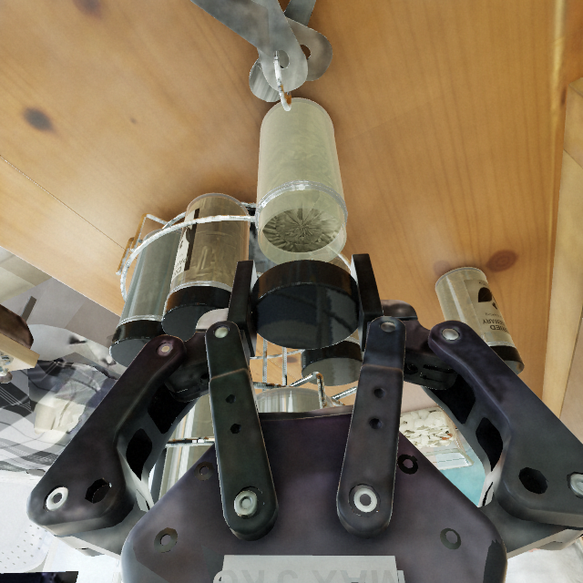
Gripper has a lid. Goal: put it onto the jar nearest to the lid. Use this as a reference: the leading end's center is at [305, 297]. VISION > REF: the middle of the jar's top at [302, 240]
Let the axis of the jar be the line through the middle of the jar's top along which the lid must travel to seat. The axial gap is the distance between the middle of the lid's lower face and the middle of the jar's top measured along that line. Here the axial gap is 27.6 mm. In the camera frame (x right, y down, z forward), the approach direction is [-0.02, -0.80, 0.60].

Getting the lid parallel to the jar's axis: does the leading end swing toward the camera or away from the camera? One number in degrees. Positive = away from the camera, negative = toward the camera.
-4
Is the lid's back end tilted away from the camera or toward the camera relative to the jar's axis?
Toward
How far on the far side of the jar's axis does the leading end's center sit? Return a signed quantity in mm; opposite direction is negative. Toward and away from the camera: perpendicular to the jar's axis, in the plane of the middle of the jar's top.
5.8
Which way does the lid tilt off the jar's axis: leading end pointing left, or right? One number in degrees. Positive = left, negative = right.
-1
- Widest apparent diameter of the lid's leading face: 107 px
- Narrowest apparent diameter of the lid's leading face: 68 px
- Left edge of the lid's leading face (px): [252, 299]
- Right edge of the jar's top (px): [347, 237]
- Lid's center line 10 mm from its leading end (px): [305, 316]
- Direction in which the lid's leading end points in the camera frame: [0.00, -0.76, 0.65]
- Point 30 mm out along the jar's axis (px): [304, 293]
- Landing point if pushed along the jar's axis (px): [302, 249]
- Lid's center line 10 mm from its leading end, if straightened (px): [306, 317]
